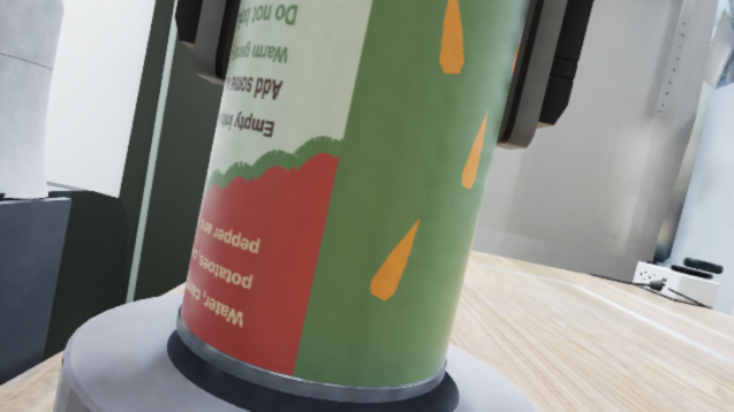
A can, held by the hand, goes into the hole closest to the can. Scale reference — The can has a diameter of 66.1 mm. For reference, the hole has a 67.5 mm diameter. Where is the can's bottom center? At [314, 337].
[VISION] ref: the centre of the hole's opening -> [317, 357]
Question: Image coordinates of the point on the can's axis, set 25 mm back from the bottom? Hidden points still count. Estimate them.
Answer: [334, 240]

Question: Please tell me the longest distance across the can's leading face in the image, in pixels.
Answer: 272

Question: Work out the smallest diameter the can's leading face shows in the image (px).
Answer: 97

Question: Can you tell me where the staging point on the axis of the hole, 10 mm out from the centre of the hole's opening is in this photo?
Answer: [326, 316]

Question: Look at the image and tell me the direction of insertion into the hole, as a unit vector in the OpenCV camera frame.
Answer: [-0.21, 0.98, 0.05]

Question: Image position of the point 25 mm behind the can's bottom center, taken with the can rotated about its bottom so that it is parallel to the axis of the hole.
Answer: [334, 239]

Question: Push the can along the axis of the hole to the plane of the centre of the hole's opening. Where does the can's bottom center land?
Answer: [312, 345]

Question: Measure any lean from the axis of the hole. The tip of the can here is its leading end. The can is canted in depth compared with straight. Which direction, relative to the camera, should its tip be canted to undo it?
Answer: Toward the camera

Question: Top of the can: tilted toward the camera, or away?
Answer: Toward

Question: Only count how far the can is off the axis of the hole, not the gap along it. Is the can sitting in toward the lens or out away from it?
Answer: out

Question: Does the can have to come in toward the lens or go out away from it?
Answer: in

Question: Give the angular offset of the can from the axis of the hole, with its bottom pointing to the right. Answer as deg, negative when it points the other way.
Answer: 0

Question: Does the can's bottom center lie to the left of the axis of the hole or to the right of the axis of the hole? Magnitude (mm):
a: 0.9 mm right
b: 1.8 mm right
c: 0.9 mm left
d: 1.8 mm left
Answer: d

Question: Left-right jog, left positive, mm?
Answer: -1.8 mm
